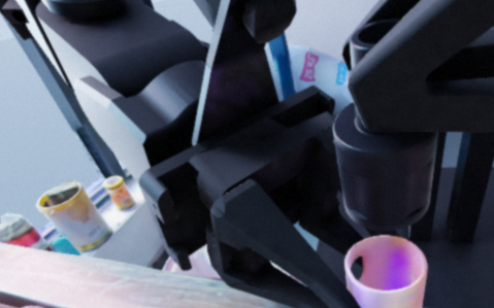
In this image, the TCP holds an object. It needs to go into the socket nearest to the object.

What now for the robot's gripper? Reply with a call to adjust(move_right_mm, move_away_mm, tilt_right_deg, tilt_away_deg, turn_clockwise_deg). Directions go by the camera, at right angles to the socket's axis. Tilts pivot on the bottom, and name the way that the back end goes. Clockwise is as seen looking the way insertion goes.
adjust(0.2, -0.6, 2, 10, 0)
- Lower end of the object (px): (385,200)
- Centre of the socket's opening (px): (384,261)
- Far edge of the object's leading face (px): (386,172)
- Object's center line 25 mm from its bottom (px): (384,138)
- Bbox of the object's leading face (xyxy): [344, 172, 429, 232]
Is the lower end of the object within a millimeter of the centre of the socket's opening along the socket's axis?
No
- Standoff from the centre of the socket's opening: 28.8 mm
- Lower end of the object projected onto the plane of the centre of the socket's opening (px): (384,260)
